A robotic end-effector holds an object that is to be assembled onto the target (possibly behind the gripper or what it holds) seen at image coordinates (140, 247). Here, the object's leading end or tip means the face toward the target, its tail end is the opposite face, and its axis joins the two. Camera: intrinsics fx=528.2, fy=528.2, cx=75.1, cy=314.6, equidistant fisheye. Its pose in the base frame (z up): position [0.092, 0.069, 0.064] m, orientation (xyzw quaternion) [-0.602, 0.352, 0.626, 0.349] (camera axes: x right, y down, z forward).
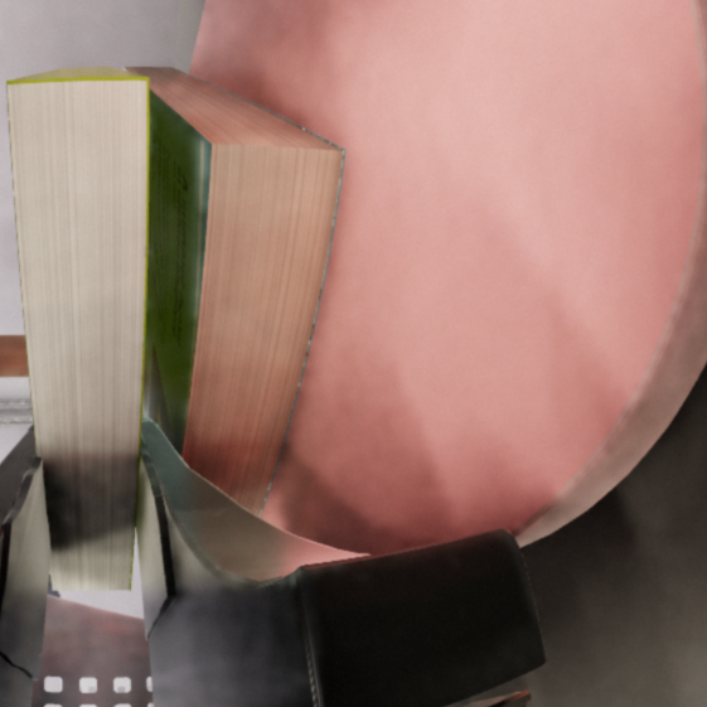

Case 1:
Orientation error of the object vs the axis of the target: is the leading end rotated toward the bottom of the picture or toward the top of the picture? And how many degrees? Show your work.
Leading end at (119, 247)
20 mm back along its center line: (64, 248)
If it were straight, that would be at (64, 248)
The difference has a component of 0.1 px toward the top of the picture
At about 2.71 px/mm, that's 0.1 / 2.71 = 0.0 mm
Its tail end leans asin(0.0 / 20) = 0° that way
=> 0°
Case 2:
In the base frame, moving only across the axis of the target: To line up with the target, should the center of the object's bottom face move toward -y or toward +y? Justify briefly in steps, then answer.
Move toward the bottom of the picture ≈ 0.1 mm, along [-0.92, -0.40, 0.00]
Move away from the viewer ≈ 9.9 mm, along [-0.40, 0.92, 0.00]
y: 0.1 × -0.4 + 9.9 × 0.92 = 9.1 mm
=> +y
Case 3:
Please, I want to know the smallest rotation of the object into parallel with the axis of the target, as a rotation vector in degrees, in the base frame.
[1, 0, 0]
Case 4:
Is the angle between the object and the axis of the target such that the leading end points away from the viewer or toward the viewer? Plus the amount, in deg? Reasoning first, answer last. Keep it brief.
If it were straight, the object would be seen about 87° from end-on
It's seen about 87° from end-on
Its tail end leans 87 - 87 = 0°
=> 0°
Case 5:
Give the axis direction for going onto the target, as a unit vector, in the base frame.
[0.00, 0.00, -1.00]
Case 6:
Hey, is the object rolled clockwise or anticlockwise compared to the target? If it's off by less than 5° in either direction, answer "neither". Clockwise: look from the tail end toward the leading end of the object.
neither
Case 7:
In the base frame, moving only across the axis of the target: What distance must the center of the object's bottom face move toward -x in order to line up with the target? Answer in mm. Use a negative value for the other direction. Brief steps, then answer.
Move toward the bottom of the picture ≈ 0.1 mm, along [-0.92, -0.40, 0.00]
Move away from the viewer ≈ 9.9 mm, along [-0.40, 0.92, 0.00]
x: 0.1 × -0.92 + 9.9 × -0.4 = -4.1 mm
=> 4.1
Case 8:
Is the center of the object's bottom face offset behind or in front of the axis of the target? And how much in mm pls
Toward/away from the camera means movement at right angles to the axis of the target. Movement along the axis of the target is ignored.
Hard to tell from this view: somewhere between 27.0 mm in front and 6.0 mm in front. A closer look or another angle would help.
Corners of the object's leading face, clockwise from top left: (107, 66), (149, 76), (130, 591), (110, 292)
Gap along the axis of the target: 8.7 mm
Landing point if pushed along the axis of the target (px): (142, 246)
